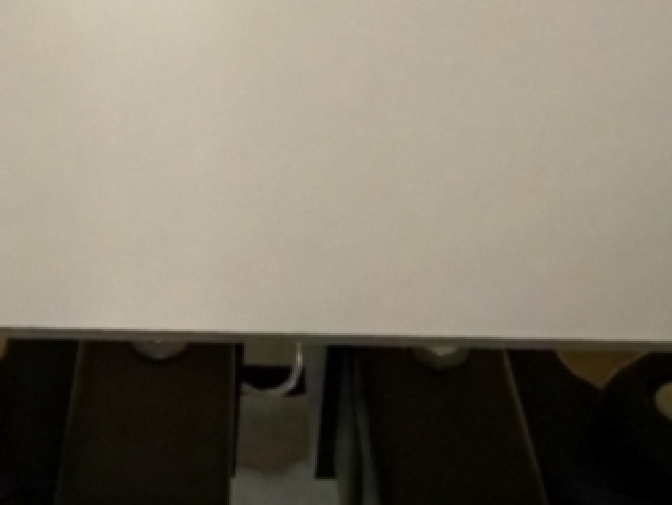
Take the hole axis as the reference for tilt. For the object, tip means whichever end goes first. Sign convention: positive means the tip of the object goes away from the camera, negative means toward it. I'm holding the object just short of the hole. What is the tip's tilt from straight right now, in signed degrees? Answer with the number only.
-8
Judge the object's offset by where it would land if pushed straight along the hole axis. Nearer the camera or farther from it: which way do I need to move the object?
Farther from it.
